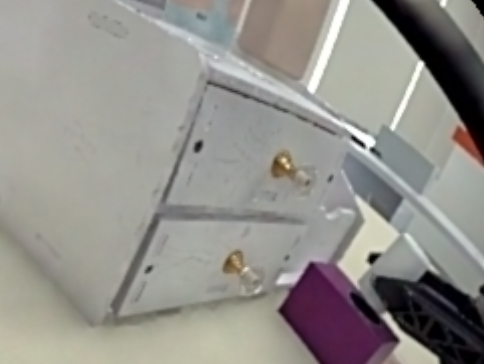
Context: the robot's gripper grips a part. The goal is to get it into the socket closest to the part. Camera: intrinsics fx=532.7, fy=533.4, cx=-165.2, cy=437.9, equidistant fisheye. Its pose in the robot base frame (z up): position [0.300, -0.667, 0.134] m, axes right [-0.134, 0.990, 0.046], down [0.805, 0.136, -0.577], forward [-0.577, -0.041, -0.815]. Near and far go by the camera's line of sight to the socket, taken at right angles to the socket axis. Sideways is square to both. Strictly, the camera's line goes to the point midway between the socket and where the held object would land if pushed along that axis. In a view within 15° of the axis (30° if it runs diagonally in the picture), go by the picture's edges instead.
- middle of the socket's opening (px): [365, 308]
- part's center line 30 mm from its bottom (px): [403, 262]
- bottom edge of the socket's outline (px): [380, 324]
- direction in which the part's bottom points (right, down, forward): [-0.09, 0.47, 0.88]
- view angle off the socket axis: 74.4°
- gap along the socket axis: 7.5 mm
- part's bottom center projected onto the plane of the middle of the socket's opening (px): [364, 307]
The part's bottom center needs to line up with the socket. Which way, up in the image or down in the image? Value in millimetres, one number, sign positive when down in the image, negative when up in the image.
1.0
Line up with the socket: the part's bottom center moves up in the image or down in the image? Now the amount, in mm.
down, 1.0 mm
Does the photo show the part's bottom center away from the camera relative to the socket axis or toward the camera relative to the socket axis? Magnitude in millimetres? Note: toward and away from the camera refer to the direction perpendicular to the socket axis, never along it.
Can't tell exactly from this view: somewhere between 15.0 mm toward and 4.0 mm away. I'd look again from closer, or from another side.
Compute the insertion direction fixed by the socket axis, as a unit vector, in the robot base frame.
[0.00, 0.00, -1.00]
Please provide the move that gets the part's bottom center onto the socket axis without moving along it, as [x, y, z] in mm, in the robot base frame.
[0.8, 0.6, 0.0]
